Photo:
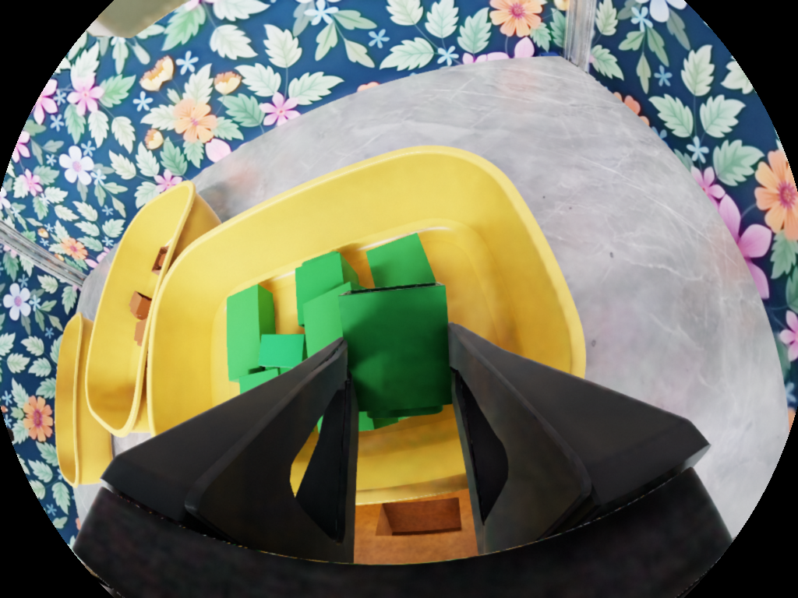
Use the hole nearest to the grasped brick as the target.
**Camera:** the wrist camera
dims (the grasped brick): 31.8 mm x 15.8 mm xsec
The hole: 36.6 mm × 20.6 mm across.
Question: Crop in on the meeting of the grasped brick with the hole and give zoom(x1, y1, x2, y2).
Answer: zoom(150, 168, 580, 598)
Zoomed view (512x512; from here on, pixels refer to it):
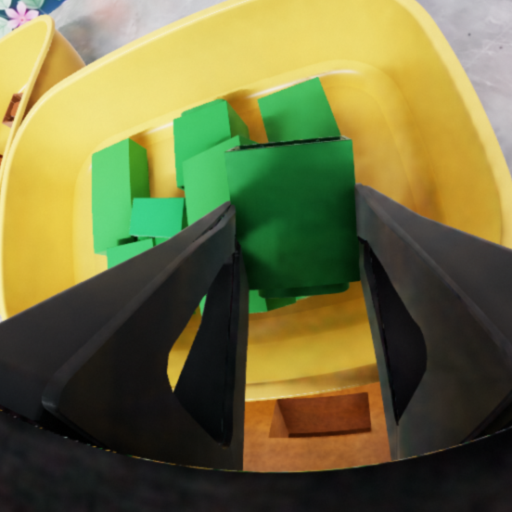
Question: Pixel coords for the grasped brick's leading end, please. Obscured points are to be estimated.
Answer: (303,288)
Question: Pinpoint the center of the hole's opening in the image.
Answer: (320,415)
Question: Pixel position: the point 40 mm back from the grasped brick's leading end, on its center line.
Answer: (289,154)
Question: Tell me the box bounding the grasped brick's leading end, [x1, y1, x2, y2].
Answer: [258, 276, 349, 299]
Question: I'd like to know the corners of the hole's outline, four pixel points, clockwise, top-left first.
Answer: (276,399), (367,391), (371,431), (268,437)
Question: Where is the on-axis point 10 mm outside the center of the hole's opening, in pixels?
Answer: (316,400)
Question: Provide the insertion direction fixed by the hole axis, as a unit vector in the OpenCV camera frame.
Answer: [0.19, 0.97, 0.13]
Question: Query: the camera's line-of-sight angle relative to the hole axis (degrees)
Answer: 39°
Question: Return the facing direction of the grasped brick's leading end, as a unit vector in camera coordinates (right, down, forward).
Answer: [0.10, 0.99, 0.12]
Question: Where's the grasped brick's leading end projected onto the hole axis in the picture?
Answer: (289,295)
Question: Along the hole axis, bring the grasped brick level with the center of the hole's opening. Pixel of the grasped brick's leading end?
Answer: (330,408)
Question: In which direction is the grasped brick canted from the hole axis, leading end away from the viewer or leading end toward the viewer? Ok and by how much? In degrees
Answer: 0°
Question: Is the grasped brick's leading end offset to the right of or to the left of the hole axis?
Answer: right
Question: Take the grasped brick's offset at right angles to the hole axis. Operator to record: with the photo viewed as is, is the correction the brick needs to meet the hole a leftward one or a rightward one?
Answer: Leftward
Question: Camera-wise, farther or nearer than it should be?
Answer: Farther
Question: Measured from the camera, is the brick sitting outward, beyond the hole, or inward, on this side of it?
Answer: Outward
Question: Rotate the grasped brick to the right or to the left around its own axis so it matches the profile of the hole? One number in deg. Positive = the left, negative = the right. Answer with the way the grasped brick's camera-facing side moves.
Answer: 5
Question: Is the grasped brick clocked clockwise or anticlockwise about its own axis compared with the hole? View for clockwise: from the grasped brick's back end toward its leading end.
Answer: anticlockwise
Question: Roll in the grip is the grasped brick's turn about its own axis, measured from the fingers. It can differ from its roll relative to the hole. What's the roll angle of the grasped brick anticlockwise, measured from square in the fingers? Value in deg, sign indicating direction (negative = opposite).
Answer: 0
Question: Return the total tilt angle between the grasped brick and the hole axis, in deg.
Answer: 5°
